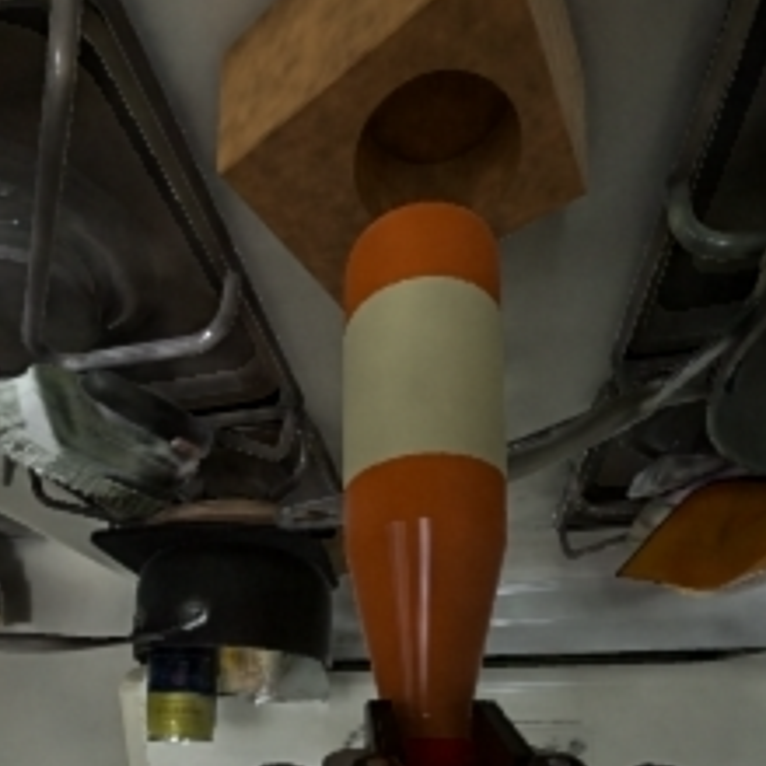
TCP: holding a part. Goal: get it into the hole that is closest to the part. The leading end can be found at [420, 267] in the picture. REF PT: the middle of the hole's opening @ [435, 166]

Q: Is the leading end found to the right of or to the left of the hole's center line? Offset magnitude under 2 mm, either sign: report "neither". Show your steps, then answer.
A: Leading end at [420, 267], hole at [435, 166]
Gap along the axis ≈ 23.7 mm
Pushed straight in, it lands at [420, 198]
Its miss has a component of 15.1 px left
Scale that way ≈ 3.29 px/mm
Offset = 15.1 / 3.29 = 4.6 mm
Answer: left
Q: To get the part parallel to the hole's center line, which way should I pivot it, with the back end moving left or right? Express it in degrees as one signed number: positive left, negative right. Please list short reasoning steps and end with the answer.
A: Leading end at [420, 267]
50 mm back along its center line: [422, 417]
If it were straight, that would be at [420, 418]
The difference has a component of 2.2 px right
At about 3.29 px/mm, that's 2.2 / 3.29 = 0.7 mm
Its back end leans asin(0.7 / 50) = 1° that way, so its leading end points left
Answer: 1
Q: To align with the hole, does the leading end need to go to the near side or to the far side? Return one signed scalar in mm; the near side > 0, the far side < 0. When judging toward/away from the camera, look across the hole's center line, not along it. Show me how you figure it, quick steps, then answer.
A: Leading end at [420, 267], hole at [435, 166]
Gap along the axis ≈ 23.7 mm
Pushed straight in, it lands at [420, 198]
Its miss has a component of 29.3 px to the far side
Scale that way ≈ 3.15 px/mm
Offset = 29.3 / 3.15 = 9.3 mm
Answer: 9.3
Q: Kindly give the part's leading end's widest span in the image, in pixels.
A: 151 px
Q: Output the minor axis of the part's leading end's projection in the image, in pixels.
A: 121 px
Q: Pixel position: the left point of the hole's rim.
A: [353, 178]
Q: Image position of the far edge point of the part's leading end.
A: [421, 322]
